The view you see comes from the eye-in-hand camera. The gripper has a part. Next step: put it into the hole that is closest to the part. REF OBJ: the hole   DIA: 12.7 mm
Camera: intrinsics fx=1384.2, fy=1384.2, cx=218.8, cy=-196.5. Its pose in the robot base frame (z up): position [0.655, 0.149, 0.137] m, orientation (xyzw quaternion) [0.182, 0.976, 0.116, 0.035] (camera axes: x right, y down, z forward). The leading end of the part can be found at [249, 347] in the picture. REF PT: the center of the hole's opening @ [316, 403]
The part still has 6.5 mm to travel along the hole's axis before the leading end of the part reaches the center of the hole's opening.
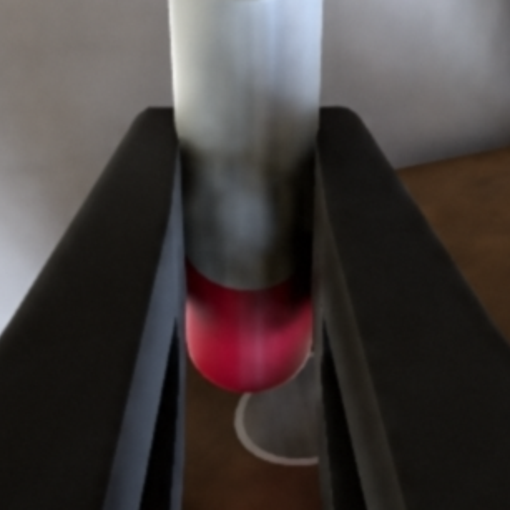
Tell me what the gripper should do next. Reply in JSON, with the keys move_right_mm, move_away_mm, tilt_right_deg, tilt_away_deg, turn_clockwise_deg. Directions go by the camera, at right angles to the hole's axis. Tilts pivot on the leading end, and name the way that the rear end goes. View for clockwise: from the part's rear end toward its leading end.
{"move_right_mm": 4.1, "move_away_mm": -0.7, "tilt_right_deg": -9, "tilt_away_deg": 23, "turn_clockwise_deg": 0}
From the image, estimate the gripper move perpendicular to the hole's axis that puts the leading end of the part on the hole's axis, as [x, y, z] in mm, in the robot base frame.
[-4.2, 0.5, 0.0]
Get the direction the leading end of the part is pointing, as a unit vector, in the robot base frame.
[0.33, 0.88, -0.35]
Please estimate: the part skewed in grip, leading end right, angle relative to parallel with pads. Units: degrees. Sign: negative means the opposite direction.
0
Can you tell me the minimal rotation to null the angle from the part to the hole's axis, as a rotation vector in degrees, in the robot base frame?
[21, -3, 13]
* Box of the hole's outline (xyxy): [242, 354, 390, 458]
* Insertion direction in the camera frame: [0.24, 0.94, 0.23]
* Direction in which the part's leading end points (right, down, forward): [0.02, 0.82, 0.56]
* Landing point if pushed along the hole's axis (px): [267, 413]
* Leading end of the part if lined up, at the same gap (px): [298, 337]
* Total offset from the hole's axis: 4 mm
